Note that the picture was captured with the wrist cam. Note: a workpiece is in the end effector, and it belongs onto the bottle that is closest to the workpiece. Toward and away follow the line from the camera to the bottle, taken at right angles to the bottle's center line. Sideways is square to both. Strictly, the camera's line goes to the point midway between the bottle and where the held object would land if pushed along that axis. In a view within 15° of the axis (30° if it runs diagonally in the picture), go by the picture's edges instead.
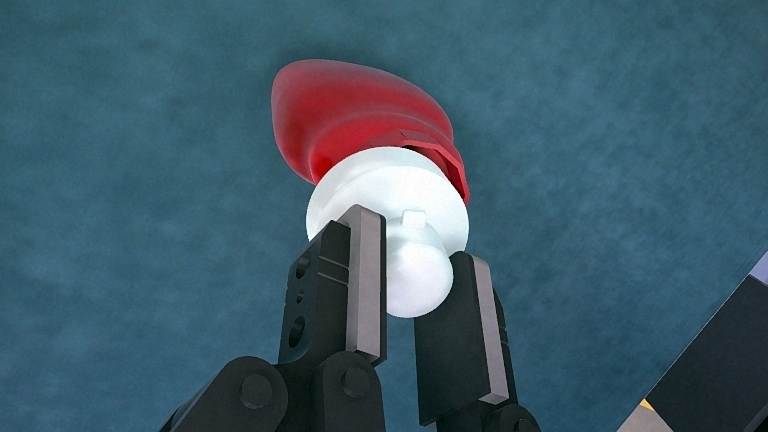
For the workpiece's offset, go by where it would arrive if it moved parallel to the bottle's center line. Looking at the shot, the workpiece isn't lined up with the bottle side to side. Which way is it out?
Left
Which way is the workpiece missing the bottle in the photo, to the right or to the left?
It's missing it to the left.
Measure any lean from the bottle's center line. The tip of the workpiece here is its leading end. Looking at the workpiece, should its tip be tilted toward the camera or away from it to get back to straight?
away
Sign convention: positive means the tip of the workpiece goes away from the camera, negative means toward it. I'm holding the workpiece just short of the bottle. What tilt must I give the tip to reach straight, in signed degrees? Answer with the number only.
7
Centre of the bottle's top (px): (408, 201)
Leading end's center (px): (380, 215)
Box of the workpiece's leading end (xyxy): [306, 146, 452, 278]
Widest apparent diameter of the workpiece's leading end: 150 px
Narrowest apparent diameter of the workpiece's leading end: 128 px
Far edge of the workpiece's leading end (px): (410, 268)
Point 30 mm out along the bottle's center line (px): (435, 245)
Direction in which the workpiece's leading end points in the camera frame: [-0.23, -0.46, 0.86]
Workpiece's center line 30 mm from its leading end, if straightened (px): (403, 263)
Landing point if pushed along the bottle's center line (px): (378, 210)
